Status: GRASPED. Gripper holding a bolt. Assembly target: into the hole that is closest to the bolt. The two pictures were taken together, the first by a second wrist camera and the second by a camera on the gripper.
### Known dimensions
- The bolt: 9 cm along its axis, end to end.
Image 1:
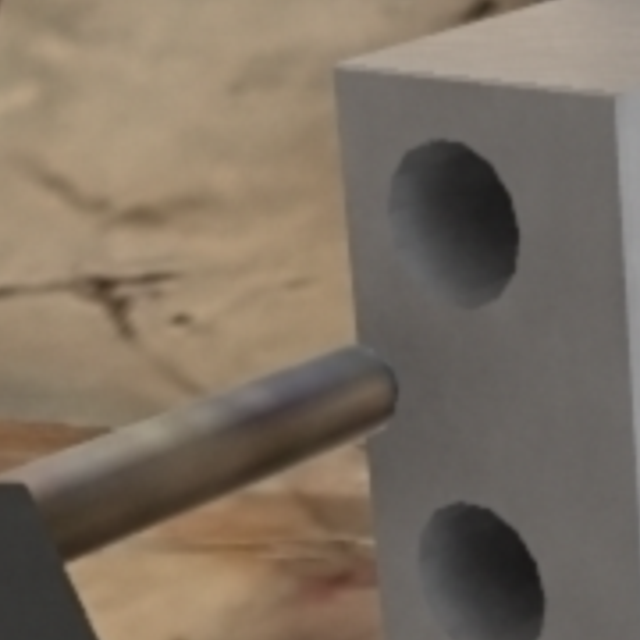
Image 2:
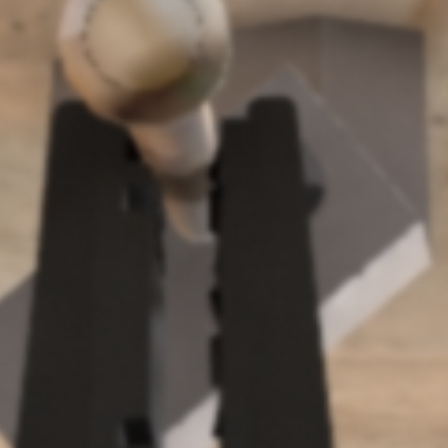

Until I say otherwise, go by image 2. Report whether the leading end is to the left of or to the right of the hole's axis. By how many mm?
left, 6.7 mm
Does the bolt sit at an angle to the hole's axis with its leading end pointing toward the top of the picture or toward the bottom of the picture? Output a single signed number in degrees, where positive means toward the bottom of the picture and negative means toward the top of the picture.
-1
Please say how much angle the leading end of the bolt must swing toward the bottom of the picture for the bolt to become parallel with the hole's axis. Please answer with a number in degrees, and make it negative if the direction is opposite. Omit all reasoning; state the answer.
+1
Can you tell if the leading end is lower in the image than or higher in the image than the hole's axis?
lower
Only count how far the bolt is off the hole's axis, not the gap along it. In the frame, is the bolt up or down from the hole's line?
It's down from the line in the frame.
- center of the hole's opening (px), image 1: [451, 224]
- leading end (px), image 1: [371, 384]
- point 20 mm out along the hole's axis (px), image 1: [217, 314]
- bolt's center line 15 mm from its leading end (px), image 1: [206, 450]
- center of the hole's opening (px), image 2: [275, 182]
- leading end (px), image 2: [201, 216]
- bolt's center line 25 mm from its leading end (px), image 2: [191, 186]
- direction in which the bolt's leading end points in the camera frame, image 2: [-0.10, 0.16, 0.98]
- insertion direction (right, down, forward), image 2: [0.01, 0.19, 0.98]
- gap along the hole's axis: 7.6 mm
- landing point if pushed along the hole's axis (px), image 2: [211, 226]
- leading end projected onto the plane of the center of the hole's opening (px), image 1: [453, 348]
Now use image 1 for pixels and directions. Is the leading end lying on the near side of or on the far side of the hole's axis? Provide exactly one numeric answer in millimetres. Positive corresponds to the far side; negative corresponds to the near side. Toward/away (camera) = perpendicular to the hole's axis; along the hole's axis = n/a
+4.0
